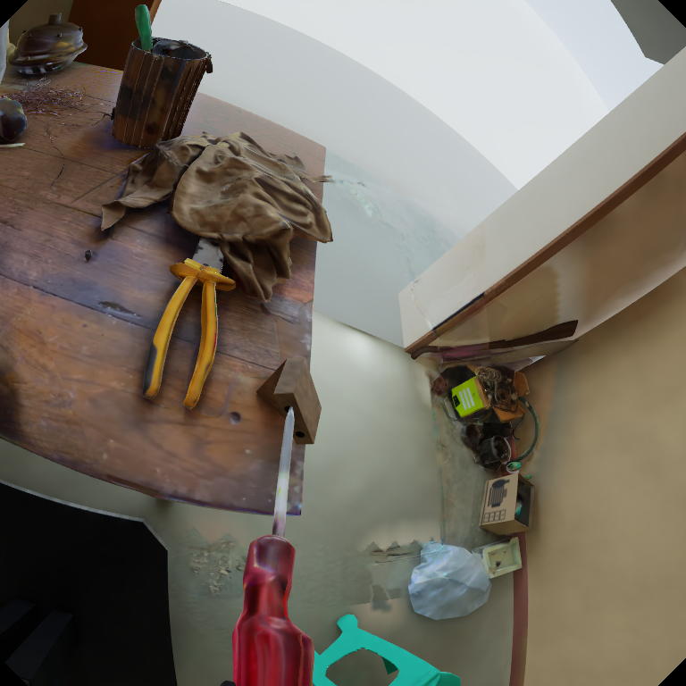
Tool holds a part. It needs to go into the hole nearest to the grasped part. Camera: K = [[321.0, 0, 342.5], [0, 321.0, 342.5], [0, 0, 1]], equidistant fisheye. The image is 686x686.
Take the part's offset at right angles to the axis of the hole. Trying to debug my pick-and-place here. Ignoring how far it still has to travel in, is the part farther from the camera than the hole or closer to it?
Closer

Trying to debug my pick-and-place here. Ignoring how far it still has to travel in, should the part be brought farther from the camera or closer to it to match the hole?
Farther

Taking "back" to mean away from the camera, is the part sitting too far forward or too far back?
too far forward

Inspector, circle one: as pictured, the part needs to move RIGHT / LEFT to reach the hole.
Left

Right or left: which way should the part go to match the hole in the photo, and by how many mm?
Left, 1.1 mm

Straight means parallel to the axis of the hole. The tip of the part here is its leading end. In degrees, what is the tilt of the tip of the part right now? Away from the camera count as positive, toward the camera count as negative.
+9°

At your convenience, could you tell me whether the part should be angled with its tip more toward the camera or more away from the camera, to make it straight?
Toward

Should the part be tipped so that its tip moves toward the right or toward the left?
Its tip should move toward the right.
